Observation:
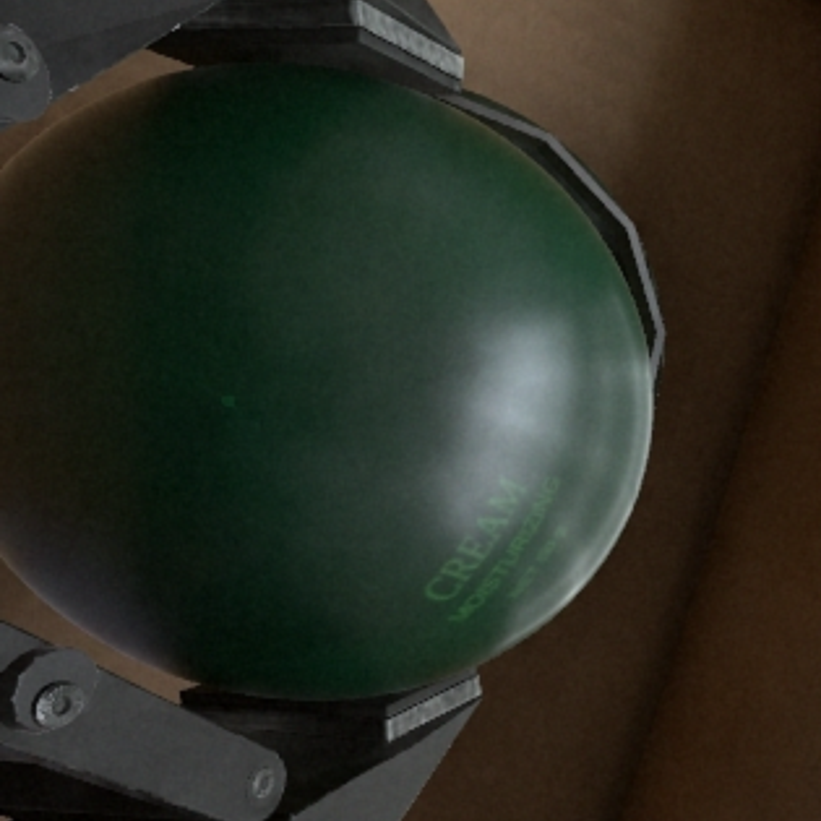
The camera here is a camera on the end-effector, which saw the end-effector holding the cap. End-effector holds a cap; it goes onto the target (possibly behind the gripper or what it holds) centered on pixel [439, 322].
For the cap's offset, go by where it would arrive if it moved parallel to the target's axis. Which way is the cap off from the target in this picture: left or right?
left

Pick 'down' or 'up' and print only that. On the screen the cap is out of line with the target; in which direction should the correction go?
up

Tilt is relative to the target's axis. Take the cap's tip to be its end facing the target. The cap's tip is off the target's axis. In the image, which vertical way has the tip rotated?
Up

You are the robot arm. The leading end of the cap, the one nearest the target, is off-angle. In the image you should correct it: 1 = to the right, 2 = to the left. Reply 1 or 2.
2

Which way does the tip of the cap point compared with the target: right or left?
Right

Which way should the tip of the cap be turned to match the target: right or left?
Left
